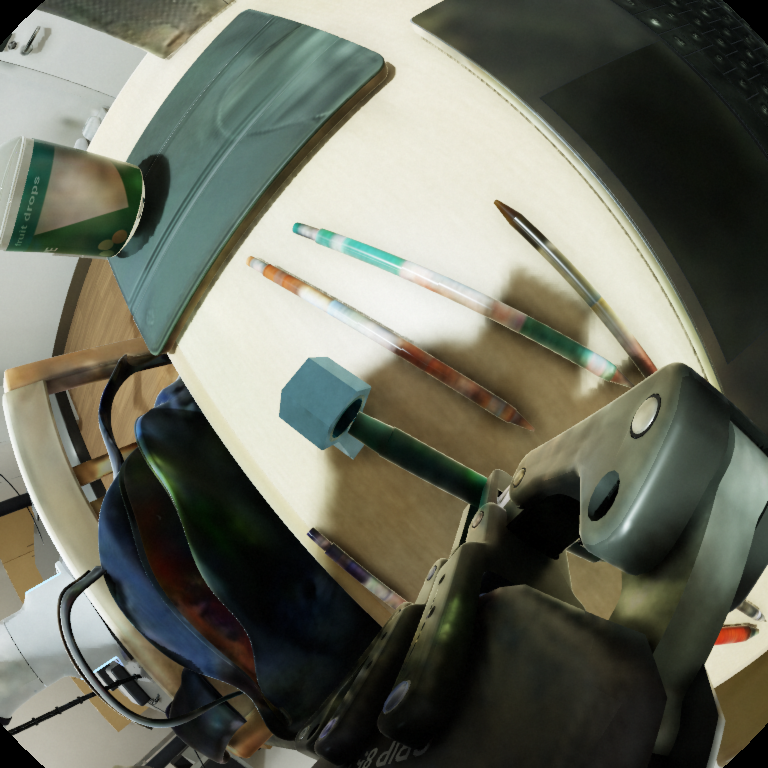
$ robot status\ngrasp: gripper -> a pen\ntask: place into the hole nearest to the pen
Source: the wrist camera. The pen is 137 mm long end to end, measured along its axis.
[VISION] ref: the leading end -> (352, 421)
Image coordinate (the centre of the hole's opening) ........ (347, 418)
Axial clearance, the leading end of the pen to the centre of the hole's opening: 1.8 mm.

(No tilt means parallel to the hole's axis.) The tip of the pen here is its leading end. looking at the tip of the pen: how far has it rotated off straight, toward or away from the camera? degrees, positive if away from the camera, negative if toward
-13°
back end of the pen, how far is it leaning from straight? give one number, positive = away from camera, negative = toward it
+13°
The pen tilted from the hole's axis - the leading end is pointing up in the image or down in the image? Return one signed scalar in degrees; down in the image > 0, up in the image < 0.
6
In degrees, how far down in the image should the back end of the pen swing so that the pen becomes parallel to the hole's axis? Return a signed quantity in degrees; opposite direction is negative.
6
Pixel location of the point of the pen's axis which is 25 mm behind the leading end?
(413, 456)
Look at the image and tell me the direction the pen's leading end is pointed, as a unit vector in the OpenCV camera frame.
[-0.87, -0.50, -0.02]
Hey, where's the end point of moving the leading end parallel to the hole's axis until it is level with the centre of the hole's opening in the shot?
(348, 419)
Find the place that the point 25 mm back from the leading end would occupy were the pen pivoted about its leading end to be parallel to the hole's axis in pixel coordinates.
(410, 462)
